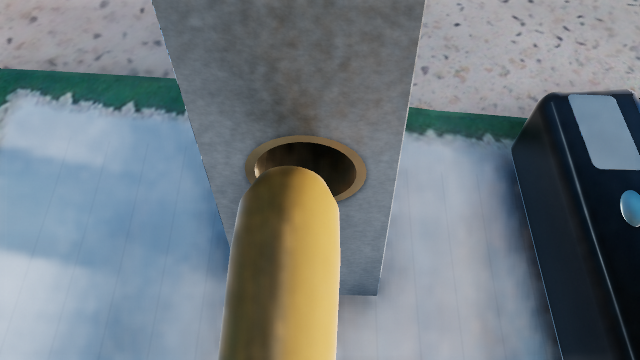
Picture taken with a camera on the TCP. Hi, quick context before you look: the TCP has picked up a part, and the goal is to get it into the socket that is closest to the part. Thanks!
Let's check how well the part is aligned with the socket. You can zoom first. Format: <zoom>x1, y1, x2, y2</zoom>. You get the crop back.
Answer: <zoom>40, 10, 390, 360</zoom>
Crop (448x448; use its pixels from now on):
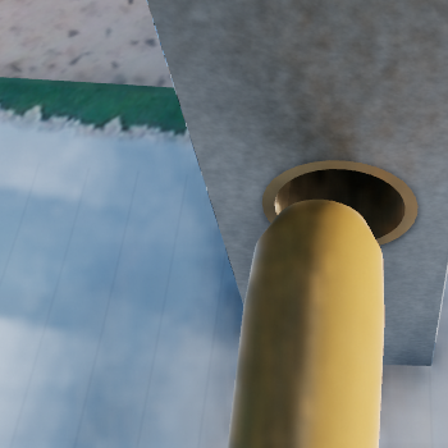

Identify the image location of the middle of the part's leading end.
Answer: (321, 226)

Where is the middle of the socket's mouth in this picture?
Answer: (339, 209)

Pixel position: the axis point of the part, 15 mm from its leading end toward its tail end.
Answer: (312, 335)

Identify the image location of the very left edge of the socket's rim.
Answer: (274, 204)

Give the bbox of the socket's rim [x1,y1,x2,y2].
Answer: [274, 169, 404, 243]

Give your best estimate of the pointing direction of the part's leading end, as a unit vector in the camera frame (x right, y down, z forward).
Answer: [0.03, -0.74, 0.68]

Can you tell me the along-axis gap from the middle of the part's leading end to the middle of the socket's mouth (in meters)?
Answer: 0.0031

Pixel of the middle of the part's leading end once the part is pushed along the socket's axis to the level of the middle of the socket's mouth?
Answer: (322, 204)

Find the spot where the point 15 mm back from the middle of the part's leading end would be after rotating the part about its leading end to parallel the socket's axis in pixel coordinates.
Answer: (312, 345)

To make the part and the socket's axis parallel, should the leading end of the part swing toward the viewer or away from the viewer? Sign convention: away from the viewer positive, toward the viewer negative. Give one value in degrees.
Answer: -8

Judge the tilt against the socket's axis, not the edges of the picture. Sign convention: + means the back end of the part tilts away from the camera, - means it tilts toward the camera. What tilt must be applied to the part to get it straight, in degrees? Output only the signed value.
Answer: +8

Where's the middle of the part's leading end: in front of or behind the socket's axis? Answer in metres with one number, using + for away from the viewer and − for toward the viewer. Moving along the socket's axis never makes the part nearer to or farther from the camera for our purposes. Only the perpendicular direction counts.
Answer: -0.0007
